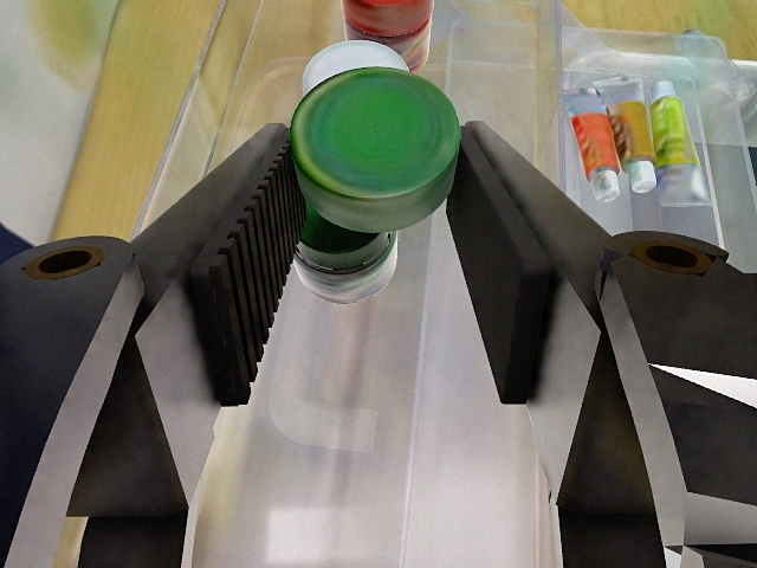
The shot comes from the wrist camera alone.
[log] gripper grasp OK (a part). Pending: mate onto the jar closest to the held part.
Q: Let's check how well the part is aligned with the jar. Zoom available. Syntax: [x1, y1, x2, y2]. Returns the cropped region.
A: [230, 90, 550, 410]
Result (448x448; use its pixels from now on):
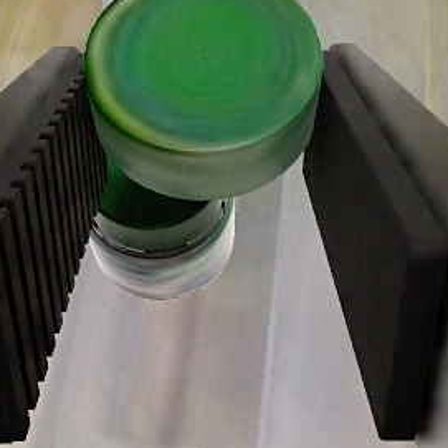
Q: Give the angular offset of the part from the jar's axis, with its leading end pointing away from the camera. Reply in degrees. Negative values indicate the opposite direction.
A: -0.8
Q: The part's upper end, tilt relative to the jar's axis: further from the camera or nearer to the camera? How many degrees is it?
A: 0.8 degrees further
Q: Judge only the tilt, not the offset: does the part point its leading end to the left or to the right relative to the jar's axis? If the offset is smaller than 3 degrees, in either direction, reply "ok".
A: ok
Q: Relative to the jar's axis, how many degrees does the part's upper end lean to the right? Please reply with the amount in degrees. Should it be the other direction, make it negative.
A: 0.4
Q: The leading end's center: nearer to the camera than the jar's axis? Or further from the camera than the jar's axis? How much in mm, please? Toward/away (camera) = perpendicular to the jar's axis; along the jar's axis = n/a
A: 9.7 mm nearer
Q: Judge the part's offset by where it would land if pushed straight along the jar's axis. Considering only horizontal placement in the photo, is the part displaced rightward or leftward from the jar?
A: It's displaced rightward.
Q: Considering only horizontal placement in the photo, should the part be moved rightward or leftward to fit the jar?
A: It should be moved leftward.
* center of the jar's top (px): (151, 166)
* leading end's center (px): (204, 106)
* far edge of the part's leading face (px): (193, 23)
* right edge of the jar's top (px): (223, 159)
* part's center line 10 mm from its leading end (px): (203, 60)
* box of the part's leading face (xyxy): [94, 23, 315, 201]
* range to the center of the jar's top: 14.0 cm
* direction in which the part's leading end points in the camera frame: [0.02, 0.43, 0.90]
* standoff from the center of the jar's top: 29.4 mm
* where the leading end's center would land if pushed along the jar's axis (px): (208, 204)
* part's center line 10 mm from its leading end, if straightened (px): (202, 61)
